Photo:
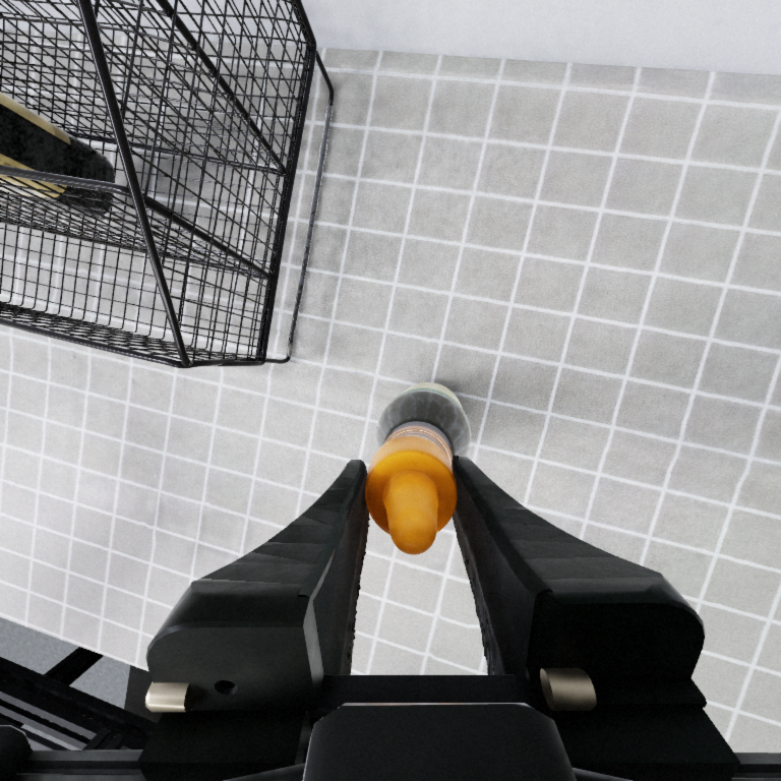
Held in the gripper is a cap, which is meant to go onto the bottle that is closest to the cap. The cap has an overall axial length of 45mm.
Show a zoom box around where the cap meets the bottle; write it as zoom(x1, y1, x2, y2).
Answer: zoom(350, 400, 530, 580)
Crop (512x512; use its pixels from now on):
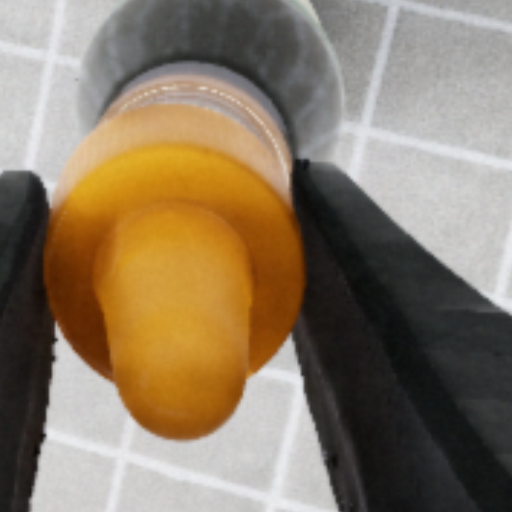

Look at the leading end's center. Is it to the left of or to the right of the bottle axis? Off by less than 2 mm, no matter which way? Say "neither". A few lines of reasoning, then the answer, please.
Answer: Leading end at (171, 220), bottle at (185, 183)
Gap along the axis ≈ 17.5 mm
Pushed straight on, it lands at (182, 180)
Its miss has a component of 3.6 px to the left
Scale that way ≈ 6.74 px/mm
Offset = 3.6 / 6.74 = 0.5 mm
Final answer: neither

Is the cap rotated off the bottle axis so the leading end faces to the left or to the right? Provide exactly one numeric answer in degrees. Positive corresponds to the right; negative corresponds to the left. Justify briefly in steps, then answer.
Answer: Leading end at (171, 220)
30 mm back along its center line: (177, 322)
If it were straight, that would be at (142, 322)
The difference has a component of 33.5 px to the right
At about 10.22 px/mm, that's 33.5 / 10.22 = 3.3 mm
Its rear end leans asin(3.3 / 30) = 6° that way, so its leading end points to the left
Final answer: -6

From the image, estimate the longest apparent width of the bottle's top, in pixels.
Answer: 176

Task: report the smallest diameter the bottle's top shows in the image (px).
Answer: 166

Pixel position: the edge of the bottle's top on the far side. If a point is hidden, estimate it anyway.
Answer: (163, 264)
